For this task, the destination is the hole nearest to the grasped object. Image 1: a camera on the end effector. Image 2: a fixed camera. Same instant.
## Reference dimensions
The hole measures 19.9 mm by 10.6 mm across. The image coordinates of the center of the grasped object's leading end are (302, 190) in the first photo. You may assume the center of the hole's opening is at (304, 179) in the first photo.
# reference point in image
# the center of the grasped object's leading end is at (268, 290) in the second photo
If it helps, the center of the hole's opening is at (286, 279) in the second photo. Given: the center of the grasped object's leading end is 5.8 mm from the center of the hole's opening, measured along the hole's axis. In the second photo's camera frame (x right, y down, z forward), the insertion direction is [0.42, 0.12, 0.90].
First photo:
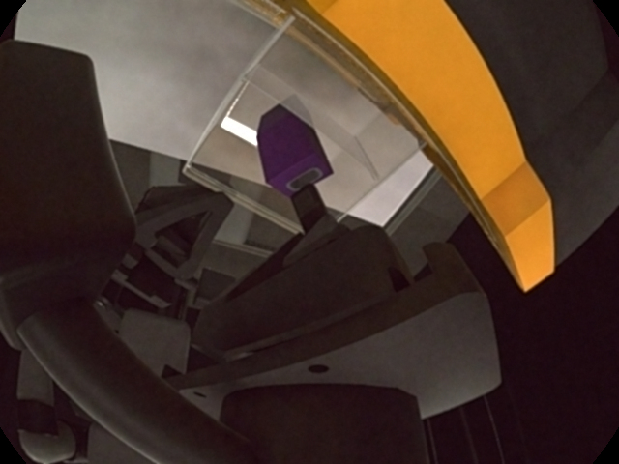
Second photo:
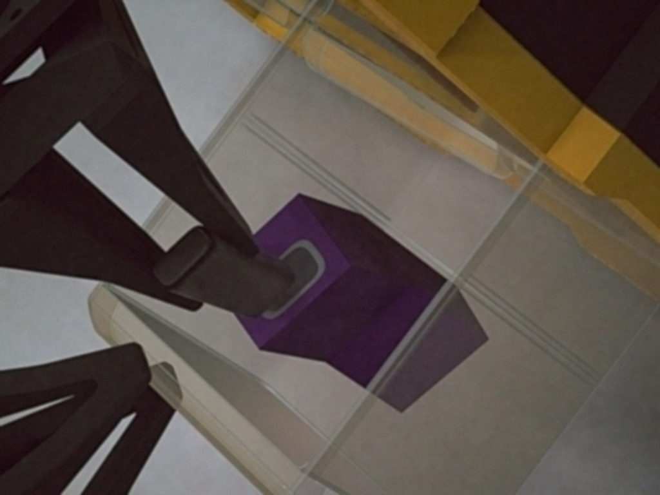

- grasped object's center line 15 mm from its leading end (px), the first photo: (310, 209)
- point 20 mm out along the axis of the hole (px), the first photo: (313, 205)
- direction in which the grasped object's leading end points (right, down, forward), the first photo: [-0.35, -0.84, 0.41]
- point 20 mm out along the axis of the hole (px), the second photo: (253, 271)
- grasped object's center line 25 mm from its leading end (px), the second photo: (233, 276)
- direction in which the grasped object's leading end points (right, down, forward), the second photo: [0.34, 0.16, 0.93]
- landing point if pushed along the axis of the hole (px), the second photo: (277, 292)
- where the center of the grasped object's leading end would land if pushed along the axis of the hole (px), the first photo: (299, 183)
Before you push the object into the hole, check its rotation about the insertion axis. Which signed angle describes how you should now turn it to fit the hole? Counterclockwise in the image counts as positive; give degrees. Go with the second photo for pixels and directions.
-2°
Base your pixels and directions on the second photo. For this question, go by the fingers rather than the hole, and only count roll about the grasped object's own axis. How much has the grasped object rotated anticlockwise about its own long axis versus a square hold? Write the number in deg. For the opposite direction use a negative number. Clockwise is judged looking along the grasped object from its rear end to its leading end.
0
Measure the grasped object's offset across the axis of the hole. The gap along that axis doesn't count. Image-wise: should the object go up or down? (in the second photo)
Up
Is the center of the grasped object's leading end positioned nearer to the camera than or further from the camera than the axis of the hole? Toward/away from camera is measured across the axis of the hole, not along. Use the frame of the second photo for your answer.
further
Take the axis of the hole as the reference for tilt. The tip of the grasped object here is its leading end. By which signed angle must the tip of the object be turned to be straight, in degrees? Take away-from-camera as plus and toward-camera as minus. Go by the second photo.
-4°
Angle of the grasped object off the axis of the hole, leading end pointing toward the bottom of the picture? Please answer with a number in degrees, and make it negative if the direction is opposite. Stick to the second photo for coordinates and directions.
3
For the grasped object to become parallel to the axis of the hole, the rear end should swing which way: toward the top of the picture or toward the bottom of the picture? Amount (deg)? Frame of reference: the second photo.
down, 3°
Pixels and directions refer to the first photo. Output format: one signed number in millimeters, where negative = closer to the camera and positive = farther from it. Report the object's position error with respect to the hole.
2.5
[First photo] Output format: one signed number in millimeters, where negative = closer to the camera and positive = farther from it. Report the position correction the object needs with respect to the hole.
-2.5
